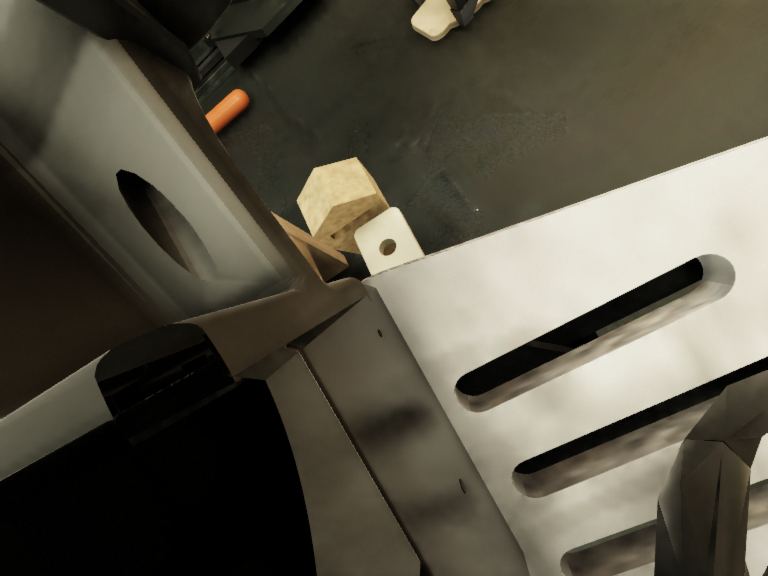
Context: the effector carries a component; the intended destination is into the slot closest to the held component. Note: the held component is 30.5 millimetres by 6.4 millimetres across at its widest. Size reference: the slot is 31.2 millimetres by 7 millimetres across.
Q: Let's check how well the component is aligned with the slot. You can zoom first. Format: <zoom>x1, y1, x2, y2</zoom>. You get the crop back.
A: <zoom>300, 170, 440, 310</zoom>
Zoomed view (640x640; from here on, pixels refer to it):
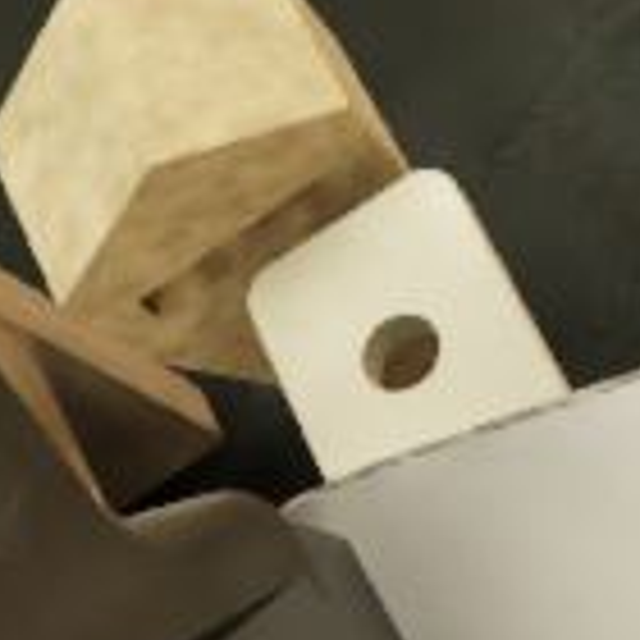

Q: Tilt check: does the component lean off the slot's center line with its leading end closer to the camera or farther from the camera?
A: farther

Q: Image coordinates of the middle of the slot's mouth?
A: (246, 245)

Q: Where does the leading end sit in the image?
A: (344, 228)

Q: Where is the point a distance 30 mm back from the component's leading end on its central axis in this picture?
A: (438, 415)

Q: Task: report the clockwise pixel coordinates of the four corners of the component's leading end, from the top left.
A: (243, 274), (427, 156), (445, 181), (266, 295)

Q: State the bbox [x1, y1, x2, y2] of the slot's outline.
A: [135, 165, 356, 320]

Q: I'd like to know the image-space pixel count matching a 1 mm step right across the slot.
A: 7.8

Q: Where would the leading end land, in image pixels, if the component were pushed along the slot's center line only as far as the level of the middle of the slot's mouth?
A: (329, 199)
